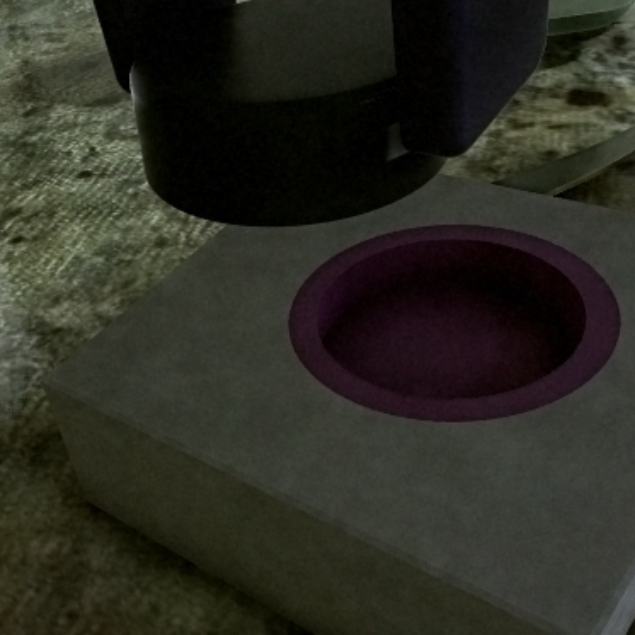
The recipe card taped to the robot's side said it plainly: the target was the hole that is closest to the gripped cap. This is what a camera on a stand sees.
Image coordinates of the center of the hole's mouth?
[445, 311]
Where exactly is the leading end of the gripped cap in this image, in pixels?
[293, 152]
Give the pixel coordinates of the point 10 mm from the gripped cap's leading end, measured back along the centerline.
[290, 76]
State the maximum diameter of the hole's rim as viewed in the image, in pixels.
268 px
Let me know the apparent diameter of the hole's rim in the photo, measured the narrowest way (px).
160 px
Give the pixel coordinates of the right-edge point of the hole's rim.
[584, 305]
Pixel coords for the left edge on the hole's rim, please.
[316, 316]
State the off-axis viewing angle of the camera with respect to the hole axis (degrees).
52°
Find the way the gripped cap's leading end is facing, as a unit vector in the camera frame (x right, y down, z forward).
[0.14, 0.72, 0.68]
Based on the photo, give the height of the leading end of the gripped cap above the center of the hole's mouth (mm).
34.9 mm
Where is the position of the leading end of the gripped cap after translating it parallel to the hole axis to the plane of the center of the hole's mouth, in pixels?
[309, 352]
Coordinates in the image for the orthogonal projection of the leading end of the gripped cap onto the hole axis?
[459, 104]
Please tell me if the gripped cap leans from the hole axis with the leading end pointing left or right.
Left
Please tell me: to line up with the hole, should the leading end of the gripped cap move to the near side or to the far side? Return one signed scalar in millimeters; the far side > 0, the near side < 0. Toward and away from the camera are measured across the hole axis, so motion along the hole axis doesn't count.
9.2
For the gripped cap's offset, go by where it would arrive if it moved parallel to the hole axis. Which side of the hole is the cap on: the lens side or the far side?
the lens side
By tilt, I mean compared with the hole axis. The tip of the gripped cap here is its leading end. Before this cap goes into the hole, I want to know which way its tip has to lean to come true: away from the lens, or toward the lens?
Away from the lens
